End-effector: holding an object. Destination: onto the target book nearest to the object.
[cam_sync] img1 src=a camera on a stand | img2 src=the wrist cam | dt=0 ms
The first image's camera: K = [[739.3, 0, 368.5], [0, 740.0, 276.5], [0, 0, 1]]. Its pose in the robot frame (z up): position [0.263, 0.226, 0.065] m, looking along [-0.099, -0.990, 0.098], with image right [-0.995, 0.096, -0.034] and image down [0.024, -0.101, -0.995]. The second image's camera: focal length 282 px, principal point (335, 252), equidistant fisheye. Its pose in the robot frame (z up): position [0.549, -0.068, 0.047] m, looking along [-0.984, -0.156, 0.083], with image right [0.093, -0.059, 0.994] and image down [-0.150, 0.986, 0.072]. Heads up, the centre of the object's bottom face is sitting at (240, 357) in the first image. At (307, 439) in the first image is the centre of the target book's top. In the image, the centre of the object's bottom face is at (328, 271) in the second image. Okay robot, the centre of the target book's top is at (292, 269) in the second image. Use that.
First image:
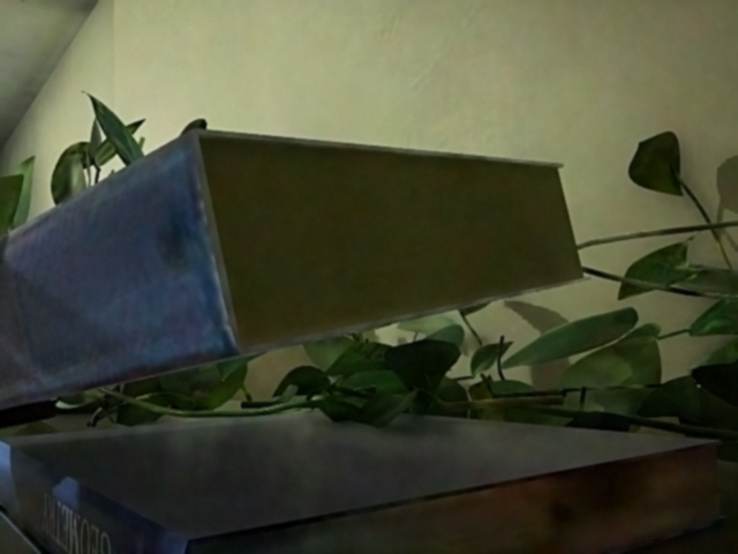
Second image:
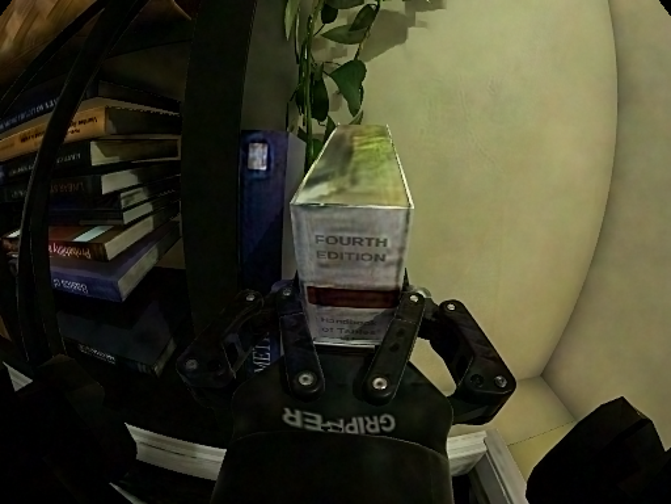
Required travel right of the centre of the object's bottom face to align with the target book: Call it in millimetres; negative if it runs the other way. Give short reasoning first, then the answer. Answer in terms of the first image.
Leading end at (240, 357), target book at (307, 439)
Gap along the axis ≈ 35.6 mm
Pushed straight on, it lands at (241, 443)
Its miss has a component of 66.0 px left
Scale that way ≈ 2.4 px/mm
Offset = 66.0 / 2.4 = 27.5 mm
So: 27.5
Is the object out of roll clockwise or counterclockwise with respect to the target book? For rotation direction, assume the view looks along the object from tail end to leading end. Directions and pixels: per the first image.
Counterclockwise
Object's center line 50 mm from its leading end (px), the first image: (216, 241)
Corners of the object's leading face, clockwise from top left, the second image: (338, 122), (340, 291), (320, 421), (289, 200)
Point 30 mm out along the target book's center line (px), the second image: (321, 271)
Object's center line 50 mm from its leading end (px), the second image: (382, 274)
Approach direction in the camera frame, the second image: [-0.99, -0.07, -0.08]
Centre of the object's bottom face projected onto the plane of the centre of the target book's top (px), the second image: (290, 268)
